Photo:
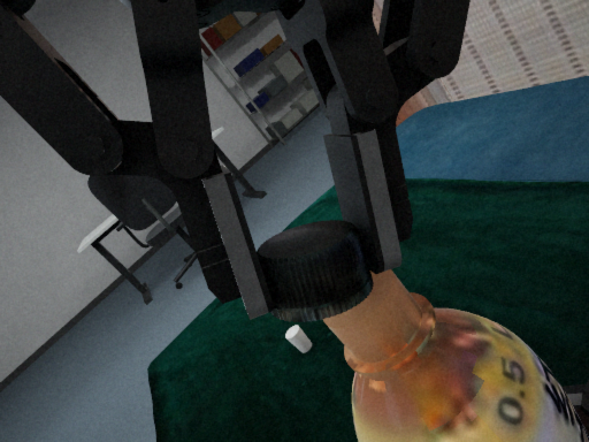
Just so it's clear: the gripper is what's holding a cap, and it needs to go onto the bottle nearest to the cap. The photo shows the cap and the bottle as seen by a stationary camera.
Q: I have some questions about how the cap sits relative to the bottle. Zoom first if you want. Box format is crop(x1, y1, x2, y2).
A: crop(220, 210, 420, 410)
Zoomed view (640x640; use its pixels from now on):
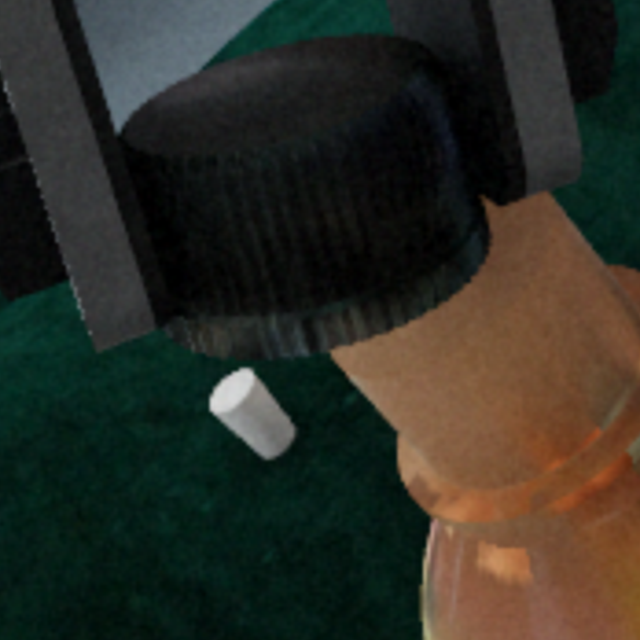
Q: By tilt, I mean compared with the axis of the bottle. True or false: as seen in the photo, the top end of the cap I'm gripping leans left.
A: False
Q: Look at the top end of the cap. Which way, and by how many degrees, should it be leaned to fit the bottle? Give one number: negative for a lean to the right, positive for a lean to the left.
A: +23°
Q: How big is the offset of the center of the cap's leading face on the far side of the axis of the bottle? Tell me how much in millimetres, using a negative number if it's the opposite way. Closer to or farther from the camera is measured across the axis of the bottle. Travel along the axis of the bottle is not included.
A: -2.2
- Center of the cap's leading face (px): (322, 269)
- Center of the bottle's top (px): (437, 271)
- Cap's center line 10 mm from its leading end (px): (294, 165)
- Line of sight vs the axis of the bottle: 60°
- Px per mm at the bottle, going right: 11.0
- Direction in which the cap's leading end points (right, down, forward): [0.26, 0.93, 0.26]
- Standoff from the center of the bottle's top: 8.8 mm
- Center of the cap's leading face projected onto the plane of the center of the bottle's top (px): (380, 336)
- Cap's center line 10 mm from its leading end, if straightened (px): (253, 189)
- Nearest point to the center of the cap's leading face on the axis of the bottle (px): (381, 204)
